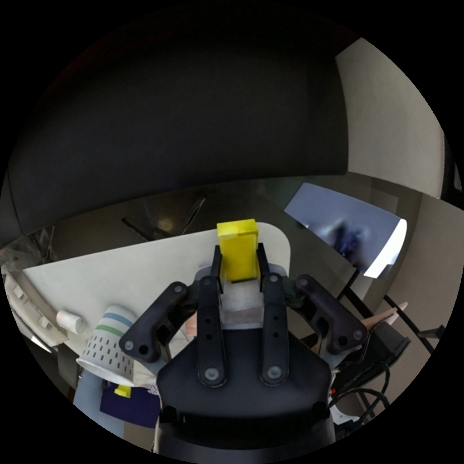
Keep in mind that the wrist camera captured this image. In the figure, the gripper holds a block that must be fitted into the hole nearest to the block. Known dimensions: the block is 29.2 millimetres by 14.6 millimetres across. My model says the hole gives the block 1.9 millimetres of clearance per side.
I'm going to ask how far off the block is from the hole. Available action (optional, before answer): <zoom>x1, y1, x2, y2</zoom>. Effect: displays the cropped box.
<zoom>180, 210, 300, 330</zoom>
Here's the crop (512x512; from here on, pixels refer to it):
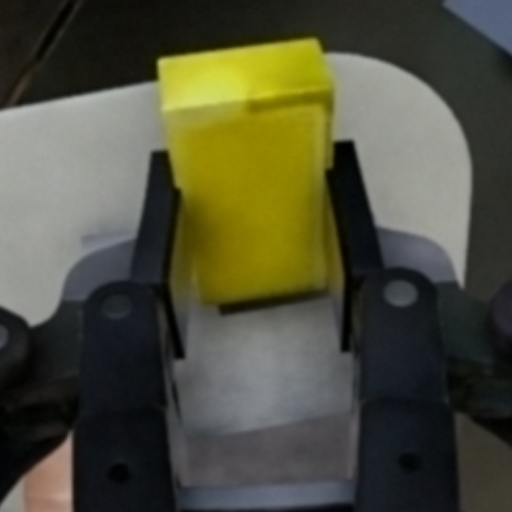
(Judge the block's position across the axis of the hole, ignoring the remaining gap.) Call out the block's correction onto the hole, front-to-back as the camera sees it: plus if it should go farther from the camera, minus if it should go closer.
+1.6 mm
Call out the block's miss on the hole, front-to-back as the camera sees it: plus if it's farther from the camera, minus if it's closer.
-1.6 mm
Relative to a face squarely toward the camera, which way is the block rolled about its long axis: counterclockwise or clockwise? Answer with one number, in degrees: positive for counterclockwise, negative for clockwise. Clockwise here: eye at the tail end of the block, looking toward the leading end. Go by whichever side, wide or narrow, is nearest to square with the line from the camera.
5
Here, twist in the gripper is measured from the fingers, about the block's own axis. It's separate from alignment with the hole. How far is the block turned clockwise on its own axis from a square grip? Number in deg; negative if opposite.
-6
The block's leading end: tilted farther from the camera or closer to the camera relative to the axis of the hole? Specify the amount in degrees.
Farther, 15 deg
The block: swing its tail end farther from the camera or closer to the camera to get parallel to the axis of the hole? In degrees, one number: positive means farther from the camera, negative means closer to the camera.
15
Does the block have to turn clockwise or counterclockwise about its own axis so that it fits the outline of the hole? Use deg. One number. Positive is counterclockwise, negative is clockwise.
4
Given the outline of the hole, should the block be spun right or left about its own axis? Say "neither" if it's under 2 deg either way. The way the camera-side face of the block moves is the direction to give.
Right
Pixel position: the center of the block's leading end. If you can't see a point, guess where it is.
[258, 273]
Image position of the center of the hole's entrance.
[282, 279]
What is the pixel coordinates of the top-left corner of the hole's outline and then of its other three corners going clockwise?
[209, 267], [337, 245], [359, 291], [219, 316]
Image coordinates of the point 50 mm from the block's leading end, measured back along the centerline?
[246, 115]
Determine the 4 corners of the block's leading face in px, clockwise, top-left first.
[194, 257], [313, 239], [326, 288], [199, 307]
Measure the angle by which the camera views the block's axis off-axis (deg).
35 deg
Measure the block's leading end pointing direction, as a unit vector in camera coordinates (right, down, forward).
[0.08, 0.76, 0.64]
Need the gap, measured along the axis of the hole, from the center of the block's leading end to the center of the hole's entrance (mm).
3.9 mm
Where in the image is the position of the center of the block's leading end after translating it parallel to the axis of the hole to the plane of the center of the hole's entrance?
[259, 285]
